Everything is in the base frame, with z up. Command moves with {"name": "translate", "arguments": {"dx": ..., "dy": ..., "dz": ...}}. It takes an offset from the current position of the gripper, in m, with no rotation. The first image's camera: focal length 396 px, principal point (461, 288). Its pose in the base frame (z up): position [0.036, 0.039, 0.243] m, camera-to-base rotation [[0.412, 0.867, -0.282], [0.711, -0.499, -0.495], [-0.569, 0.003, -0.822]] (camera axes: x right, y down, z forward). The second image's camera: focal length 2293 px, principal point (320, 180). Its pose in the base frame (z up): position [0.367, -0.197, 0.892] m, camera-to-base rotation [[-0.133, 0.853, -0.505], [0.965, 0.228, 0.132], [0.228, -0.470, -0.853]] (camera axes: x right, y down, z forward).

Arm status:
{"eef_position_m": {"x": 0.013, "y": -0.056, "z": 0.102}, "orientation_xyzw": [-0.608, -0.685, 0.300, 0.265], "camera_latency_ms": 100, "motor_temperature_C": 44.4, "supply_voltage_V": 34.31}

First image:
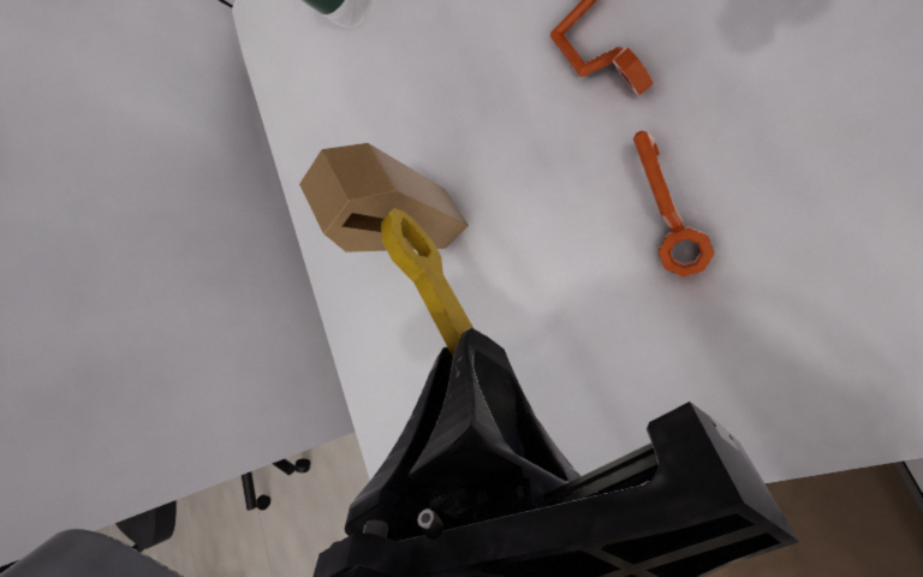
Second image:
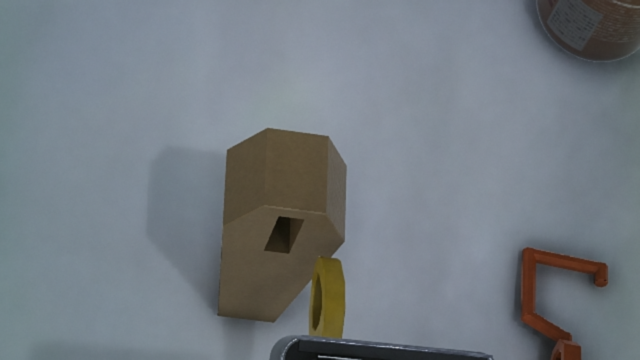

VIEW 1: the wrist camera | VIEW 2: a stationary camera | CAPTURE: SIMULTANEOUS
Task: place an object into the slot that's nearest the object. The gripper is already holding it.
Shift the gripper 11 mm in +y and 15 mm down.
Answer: {"name": "translate", "arguments": {"dx": 0.000, "dy": 0.011, "dz": -0.015}}

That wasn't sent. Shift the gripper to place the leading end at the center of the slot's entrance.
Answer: {"name": "translate", "arguments": {"dx": -0.008, "dy": -0.018, "dz": -0.002}}

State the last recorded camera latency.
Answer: 100 ms
